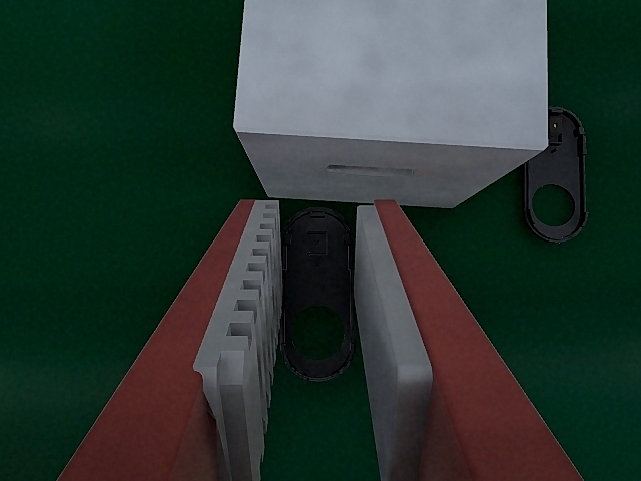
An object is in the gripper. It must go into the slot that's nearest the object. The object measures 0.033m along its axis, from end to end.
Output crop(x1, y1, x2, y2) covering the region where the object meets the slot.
crop(190, 110, 520, 440)
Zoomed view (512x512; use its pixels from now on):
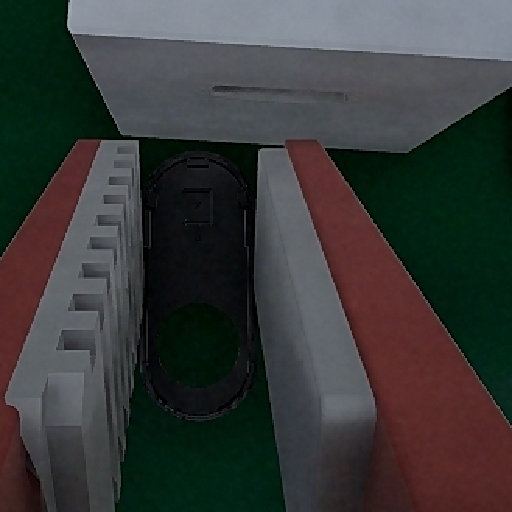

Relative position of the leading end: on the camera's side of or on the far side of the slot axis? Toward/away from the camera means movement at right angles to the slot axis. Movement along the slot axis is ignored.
Far side

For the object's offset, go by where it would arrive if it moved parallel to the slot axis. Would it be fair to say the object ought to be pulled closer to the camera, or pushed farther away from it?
pulled

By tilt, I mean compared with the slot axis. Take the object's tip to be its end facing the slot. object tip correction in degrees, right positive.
4

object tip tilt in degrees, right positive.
-4

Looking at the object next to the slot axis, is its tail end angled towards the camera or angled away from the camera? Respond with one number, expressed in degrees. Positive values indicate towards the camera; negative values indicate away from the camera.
-2

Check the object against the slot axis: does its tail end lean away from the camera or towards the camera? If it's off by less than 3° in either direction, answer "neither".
neither

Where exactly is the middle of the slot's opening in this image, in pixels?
[278, 95]

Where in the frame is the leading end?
[197, 150]

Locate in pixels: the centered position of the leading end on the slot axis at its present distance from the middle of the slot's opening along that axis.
[276, 140]

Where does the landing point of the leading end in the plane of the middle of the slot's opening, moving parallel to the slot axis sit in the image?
[200, 109]
